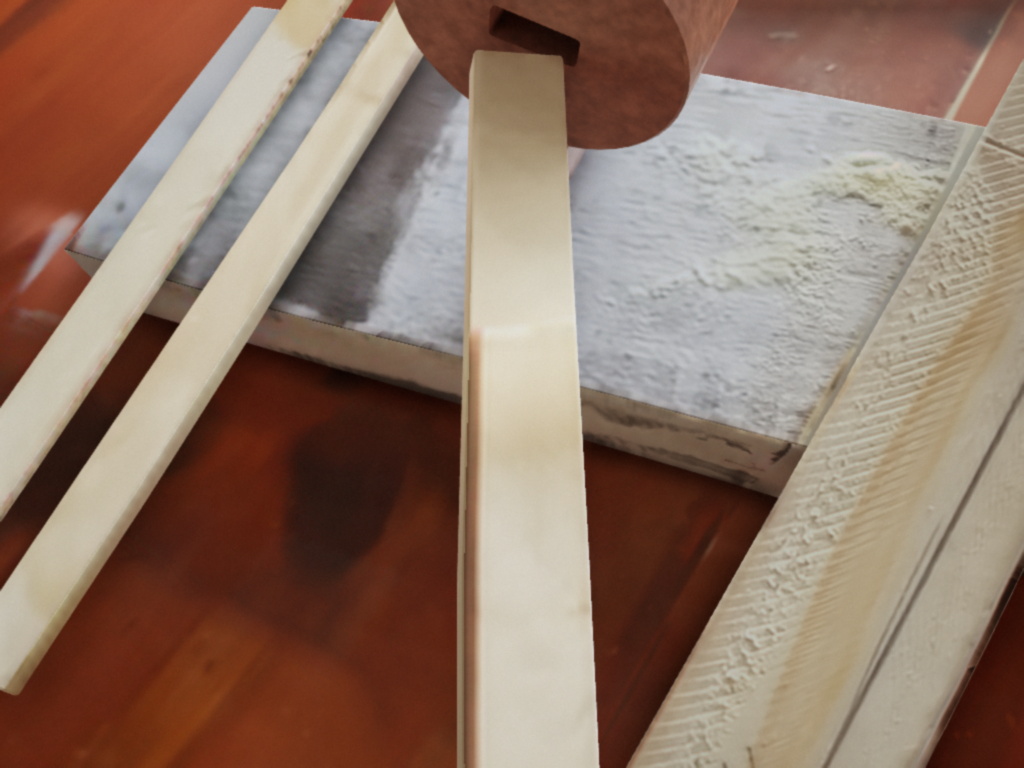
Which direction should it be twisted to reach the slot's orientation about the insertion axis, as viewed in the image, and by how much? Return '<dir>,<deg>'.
counterclockwise,6

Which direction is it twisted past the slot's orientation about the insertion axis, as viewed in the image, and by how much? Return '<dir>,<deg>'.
clockwise,6

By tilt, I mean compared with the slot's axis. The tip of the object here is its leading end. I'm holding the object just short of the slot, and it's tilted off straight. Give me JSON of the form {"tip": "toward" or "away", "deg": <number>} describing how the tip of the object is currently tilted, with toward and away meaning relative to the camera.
{"tip": "away", "deg": 12}

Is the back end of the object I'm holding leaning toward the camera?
Yes.

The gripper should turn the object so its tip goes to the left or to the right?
So the tip goes to the right.
